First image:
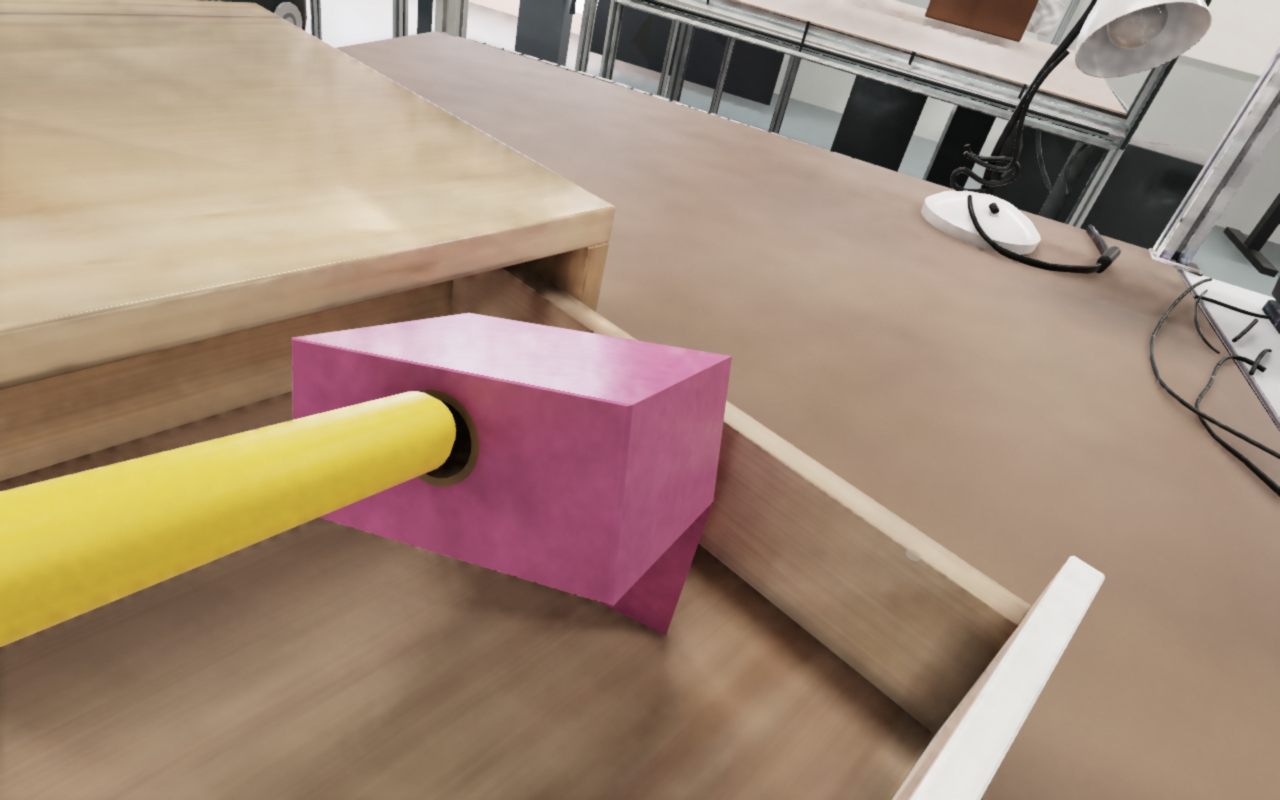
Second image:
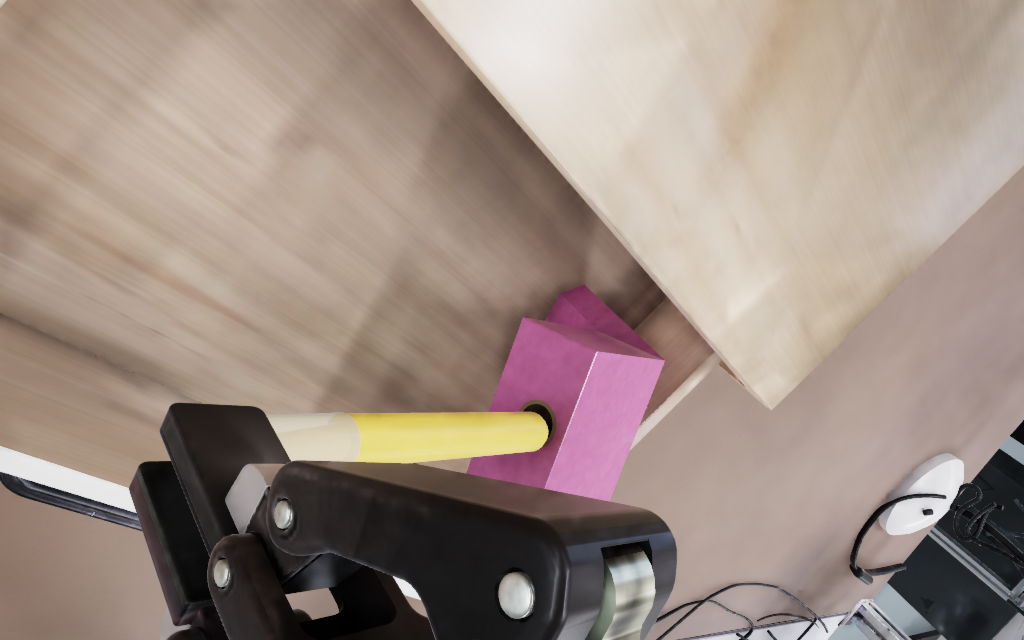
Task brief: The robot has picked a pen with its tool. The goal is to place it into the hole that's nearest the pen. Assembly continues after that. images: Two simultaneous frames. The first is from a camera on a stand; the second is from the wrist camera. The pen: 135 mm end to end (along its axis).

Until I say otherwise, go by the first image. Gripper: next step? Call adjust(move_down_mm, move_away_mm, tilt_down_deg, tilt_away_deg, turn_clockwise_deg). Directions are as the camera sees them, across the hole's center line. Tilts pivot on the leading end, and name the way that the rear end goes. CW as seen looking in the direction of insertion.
adjust(2.4, 2.7, 1, 1, 0)
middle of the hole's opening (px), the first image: (436, 439)
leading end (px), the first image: (429, 427)
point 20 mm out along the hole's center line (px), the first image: (359, 467)
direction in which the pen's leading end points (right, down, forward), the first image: [0.37, -0.17, 0.91]
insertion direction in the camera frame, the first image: [0.38, -0.19, 0.91]
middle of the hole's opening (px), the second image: (535, 424)
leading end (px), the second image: (535, 431)
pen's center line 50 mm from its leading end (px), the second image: (449, 437)
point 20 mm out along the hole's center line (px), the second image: (504, 425)
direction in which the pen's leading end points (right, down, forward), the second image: [0.58, 0.09, 0.81]
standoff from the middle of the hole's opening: 3.9 mm
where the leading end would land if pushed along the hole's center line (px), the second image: (541, 431)
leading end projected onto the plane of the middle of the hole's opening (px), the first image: (442, 422)

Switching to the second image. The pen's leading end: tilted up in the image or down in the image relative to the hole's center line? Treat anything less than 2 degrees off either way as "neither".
neither

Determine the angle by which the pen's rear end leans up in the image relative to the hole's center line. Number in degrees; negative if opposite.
-1
